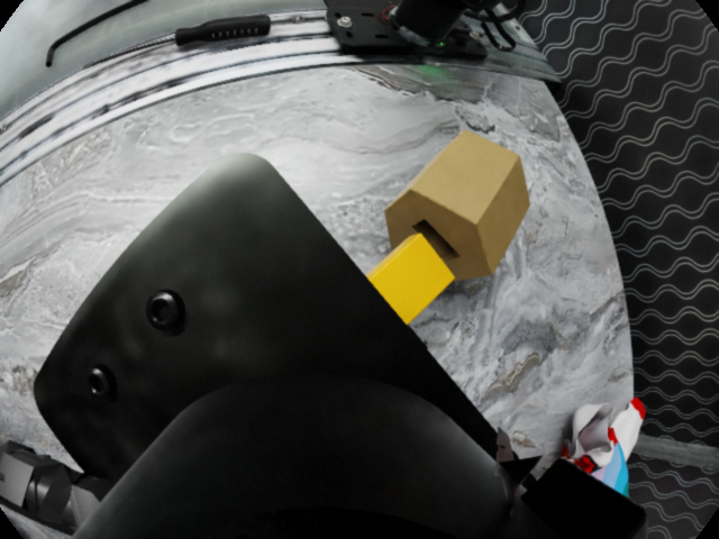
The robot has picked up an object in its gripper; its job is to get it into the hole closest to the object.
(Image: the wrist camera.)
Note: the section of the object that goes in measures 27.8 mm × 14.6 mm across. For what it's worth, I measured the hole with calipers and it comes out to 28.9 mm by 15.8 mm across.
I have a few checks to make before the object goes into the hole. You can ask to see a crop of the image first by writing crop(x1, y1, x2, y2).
crop(350, 150, 540, 340)
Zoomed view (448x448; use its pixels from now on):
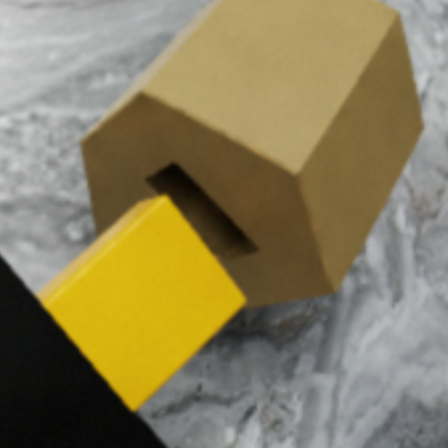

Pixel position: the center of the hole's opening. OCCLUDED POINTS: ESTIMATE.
(201, 214)

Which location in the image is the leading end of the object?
(194, 249)

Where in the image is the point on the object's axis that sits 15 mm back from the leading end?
(142, 298)

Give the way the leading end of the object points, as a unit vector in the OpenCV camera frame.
[0.74, -0.66, 0.14]

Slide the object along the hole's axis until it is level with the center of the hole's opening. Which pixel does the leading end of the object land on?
(235, 192)

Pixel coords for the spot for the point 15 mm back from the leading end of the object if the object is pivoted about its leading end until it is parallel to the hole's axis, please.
(153, 303)

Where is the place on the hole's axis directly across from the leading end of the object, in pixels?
(161, 266)

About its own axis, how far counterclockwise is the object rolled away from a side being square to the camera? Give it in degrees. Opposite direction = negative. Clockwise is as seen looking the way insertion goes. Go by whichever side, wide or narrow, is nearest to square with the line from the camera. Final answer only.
-15

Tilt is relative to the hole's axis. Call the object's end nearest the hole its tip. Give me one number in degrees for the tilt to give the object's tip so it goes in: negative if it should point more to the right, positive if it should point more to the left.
+9°

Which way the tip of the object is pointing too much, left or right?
It points too much to the right.

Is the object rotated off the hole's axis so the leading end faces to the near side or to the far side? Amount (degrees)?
7 deg to the near side

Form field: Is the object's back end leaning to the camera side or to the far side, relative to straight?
The back end leans 7° to the far side.

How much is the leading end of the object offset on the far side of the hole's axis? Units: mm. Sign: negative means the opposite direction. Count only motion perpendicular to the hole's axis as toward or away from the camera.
-16.2

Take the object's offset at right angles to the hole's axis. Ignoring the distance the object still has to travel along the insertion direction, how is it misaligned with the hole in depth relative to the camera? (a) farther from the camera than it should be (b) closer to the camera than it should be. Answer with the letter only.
b
